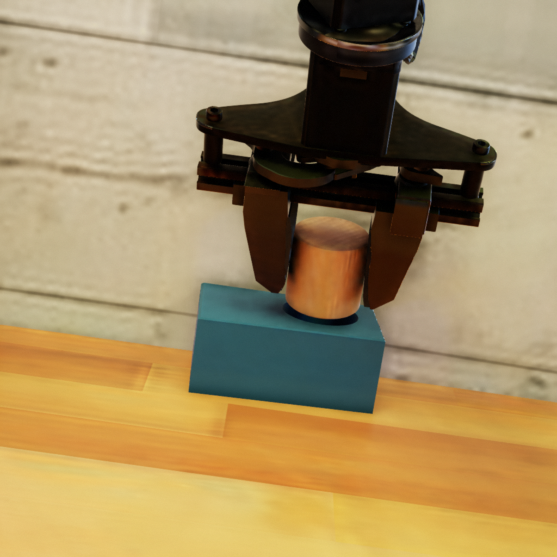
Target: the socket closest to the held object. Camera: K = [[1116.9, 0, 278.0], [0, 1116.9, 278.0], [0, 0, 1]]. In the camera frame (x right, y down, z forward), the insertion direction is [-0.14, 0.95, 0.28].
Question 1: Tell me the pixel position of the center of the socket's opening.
(320, 312)
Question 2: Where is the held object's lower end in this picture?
(322, 300)
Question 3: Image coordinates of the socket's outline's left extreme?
(282, 306)
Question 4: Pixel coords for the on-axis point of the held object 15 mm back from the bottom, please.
(327, 266)
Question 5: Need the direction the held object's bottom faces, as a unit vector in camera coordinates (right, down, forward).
[-0.10, 0.88, 0.47]
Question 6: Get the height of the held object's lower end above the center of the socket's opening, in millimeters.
5.6 mm
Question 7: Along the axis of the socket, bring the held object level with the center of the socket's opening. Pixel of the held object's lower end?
(320, 314)
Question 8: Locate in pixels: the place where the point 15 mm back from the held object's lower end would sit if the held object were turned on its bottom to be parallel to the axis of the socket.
(328, 263)
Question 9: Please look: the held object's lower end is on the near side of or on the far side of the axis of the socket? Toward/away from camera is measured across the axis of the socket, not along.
Near side
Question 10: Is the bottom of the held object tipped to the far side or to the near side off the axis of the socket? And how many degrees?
Far side, 12°
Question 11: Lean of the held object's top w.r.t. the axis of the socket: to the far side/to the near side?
Near side
